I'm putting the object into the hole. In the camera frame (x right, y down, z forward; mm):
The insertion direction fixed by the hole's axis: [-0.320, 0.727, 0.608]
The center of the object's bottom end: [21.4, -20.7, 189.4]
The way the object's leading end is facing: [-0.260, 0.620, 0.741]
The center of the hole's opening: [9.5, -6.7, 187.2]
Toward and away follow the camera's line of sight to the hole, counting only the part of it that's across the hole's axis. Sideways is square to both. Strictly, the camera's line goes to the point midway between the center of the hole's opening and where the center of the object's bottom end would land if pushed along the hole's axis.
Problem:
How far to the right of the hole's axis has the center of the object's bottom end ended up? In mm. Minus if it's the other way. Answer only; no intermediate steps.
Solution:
5
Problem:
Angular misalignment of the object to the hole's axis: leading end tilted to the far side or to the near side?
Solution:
far side
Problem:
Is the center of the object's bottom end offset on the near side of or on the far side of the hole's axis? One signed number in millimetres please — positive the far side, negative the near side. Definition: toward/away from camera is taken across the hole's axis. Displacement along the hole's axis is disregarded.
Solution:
13
